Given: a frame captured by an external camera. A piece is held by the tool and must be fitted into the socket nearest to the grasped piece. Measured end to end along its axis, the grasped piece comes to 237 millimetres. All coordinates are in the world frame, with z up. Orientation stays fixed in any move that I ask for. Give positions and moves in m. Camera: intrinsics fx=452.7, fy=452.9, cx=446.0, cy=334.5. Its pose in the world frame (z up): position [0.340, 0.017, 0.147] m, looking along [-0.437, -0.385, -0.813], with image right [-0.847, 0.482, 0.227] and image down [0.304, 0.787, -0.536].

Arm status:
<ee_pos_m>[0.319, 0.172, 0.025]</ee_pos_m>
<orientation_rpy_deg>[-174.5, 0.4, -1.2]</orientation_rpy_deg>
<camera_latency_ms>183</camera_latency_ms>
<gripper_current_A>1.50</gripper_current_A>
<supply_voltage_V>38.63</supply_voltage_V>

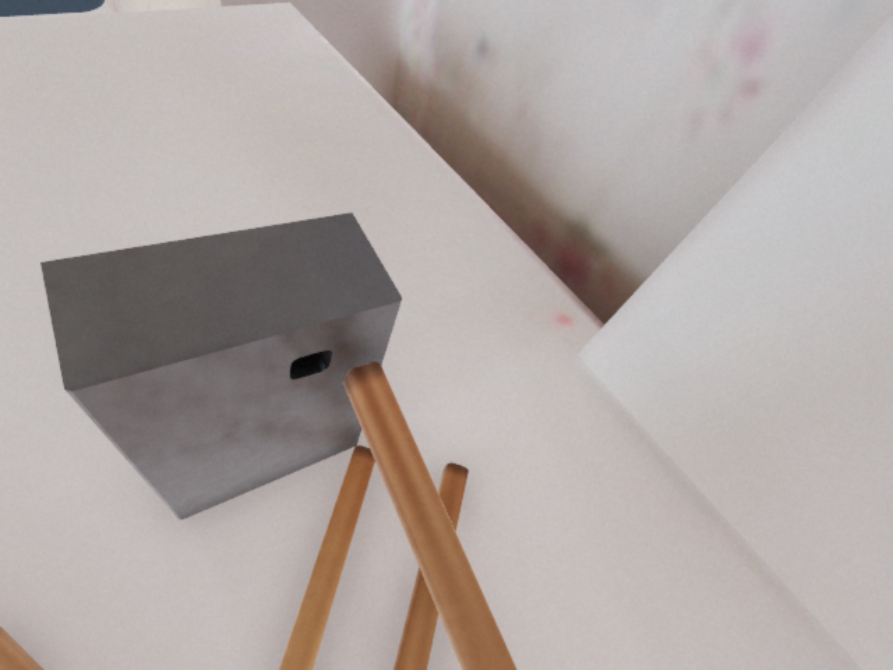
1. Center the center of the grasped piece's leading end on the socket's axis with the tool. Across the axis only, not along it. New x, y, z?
[0.328, 0.172, 0.028]

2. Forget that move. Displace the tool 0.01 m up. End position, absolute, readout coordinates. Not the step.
[0.319, 0.172, 0.035]
